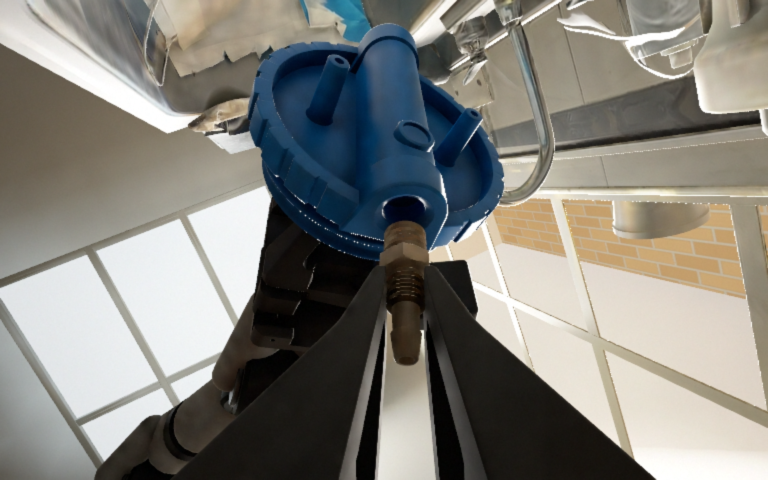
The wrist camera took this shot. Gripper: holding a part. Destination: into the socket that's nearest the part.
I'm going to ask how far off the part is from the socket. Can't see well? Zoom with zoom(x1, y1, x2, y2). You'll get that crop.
zoom(260, 150, 510, 400)
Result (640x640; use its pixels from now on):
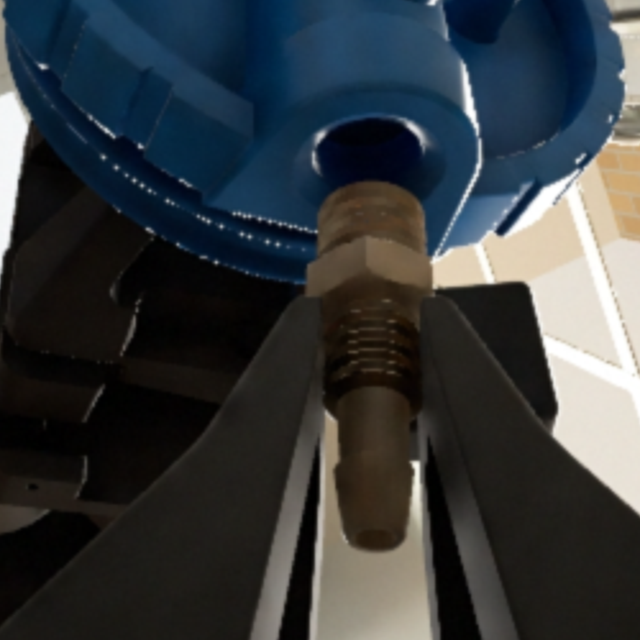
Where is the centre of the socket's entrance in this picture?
(368, 169)
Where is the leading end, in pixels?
(371, 216)
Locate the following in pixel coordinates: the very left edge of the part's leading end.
(318, 219)
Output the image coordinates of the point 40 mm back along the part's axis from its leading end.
(374, 497)
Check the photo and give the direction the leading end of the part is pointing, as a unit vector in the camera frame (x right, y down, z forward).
[0.03, -0.70, 0.71]
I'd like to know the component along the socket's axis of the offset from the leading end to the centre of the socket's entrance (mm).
3.3 mm
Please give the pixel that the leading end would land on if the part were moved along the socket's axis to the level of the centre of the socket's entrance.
(369, 197)
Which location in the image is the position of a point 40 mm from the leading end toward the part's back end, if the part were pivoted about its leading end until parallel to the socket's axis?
(401, 516)
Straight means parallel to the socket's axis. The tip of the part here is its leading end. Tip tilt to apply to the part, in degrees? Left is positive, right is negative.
+4°
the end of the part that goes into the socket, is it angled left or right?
right
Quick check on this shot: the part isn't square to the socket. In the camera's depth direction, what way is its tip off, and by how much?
Away from the camera, 6°
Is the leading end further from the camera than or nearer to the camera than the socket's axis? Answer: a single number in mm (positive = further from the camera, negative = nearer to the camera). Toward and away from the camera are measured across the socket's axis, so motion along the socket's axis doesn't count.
5.3
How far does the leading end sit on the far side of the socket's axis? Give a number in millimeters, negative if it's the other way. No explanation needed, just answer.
5.3
